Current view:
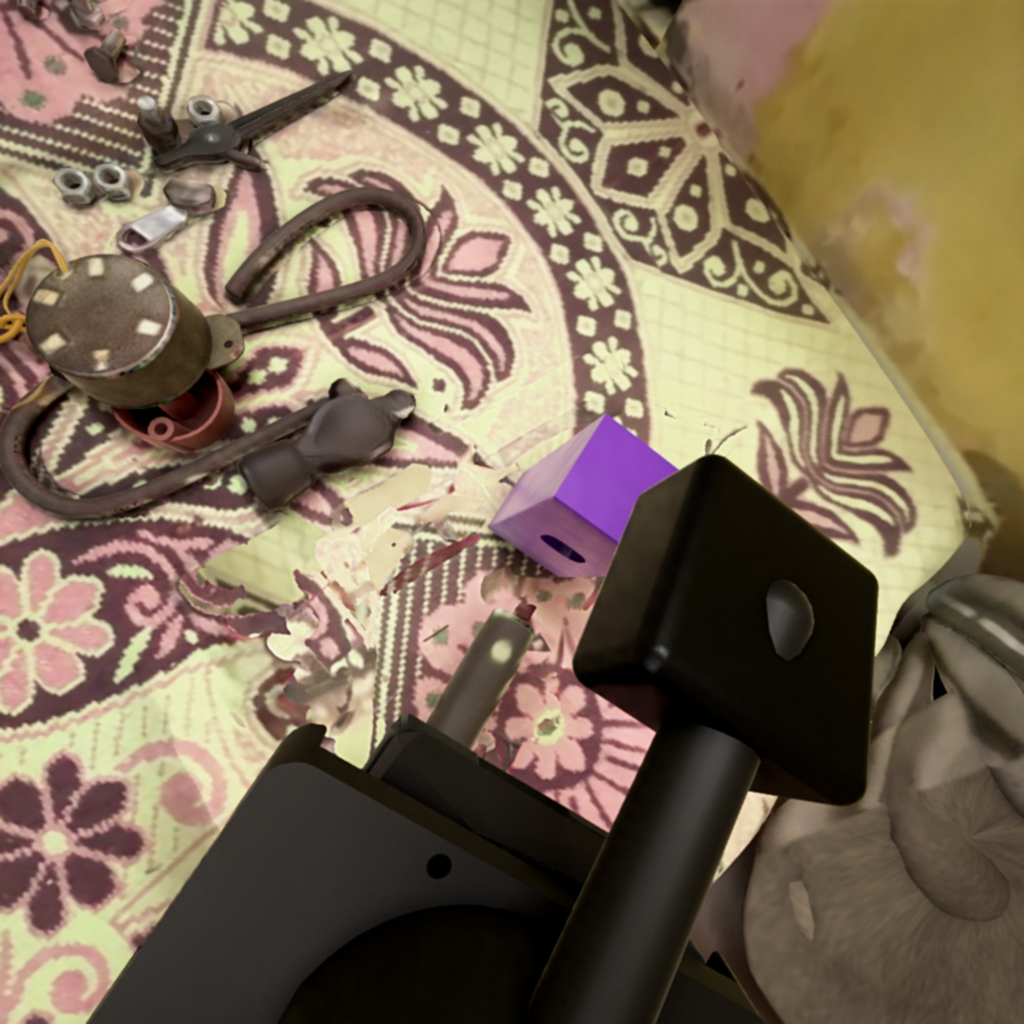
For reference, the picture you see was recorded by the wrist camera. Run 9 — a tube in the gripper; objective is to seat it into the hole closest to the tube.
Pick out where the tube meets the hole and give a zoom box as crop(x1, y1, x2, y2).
crop(370, 510, 640, 780)
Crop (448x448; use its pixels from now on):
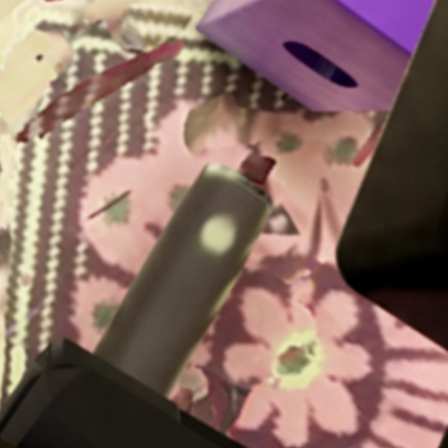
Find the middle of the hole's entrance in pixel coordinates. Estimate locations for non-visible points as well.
(319, 64)
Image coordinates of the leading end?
(242, 180)
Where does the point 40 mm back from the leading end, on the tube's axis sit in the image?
(151, 338)
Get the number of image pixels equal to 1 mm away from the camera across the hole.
1.0
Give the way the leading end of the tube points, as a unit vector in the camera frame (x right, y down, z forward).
[0.50, -0.80, 0.33]
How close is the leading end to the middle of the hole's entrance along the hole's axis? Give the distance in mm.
33.3 mm
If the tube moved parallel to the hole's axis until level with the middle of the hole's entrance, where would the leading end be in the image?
(313, 63)
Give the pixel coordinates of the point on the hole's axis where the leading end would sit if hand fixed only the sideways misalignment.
(248, 183)
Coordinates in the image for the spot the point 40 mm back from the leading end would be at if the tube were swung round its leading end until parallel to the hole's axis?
(148, 335)
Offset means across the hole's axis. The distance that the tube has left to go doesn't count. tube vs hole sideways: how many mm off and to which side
1.6 mm, left
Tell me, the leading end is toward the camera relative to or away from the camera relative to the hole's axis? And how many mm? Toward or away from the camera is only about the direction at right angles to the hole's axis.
Away, 2.0 mm
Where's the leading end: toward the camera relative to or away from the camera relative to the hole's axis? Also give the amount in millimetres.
Away, 2.0 mm
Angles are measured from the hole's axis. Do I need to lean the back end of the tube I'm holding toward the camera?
No.
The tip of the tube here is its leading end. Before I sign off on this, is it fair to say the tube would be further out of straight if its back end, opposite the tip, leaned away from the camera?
No
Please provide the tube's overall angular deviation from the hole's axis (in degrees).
4°
